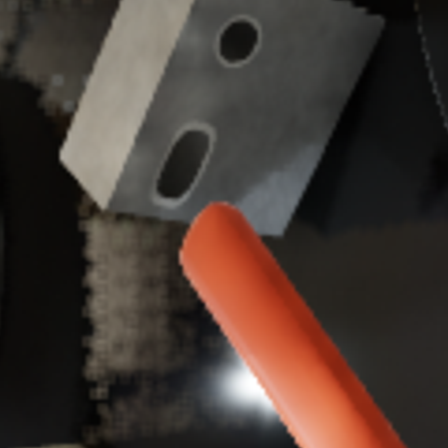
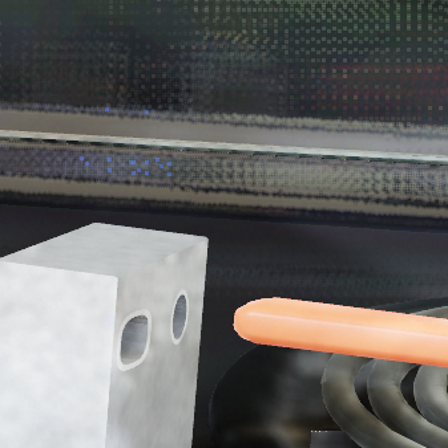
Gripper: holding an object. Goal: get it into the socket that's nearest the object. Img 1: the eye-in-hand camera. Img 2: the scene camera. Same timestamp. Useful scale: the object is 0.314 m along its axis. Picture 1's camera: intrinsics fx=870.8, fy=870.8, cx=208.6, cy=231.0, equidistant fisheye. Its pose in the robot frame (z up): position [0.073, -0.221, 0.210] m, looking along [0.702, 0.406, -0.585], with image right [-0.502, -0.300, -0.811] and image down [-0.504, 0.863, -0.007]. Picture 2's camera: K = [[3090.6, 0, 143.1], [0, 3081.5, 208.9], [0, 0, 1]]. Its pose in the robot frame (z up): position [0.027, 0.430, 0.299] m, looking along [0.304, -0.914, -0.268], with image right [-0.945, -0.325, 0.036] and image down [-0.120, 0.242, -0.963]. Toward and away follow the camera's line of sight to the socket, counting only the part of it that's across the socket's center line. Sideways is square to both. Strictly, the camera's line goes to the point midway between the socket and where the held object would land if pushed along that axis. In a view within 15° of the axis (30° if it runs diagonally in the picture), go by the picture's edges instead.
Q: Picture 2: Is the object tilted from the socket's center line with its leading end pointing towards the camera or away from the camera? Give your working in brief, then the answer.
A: If it were straight, the object would be seen about 74° from end-on
It's seen about 66° from end-on
Its rear end leans 74 - 66 = 8° towards the camera, so its leading end points away from the camera
Final answer: Away

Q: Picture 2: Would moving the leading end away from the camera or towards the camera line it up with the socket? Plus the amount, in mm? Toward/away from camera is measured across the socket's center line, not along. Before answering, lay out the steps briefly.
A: Picture 2: leading end at (241,317), socket at (134,339)
Picture 1: leading end at (200,224), socket at (183,165)
Let g be the gap along the axis, d the offset away from picture 2's camera, and s the offset downward in picture 2
s ≈ -7.7 mm
In picture 2 it looks 21.2 mm out along the axis: 0.95 g + 0.3 d = 21.2
In picture 1 it looks 6.4 mm across the axis (down is positive): -0.97 d - 0.23 s = 6.4
Solving: g = 23.8 mm, d = -4.8 mm
Final answer: Away, 4.8 mm
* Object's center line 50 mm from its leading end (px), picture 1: (324,405)
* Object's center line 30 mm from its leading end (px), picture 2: (377,334)
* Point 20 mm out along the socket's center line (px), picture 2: (225,352)
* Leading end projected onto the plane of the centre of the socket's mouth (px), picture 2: (132,302)
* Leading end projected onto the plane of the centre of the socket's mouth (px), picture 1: (148,171)

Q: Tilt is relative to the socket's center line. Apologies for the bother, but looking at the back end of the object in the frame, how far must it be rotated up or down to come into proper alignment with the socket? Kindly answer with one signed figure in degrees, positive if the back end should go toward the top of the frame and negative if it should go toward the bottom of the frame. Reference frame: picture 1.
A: +8°

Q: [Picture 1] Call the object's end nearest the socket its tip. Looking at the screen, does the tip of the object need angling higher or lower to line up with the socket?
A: Lower
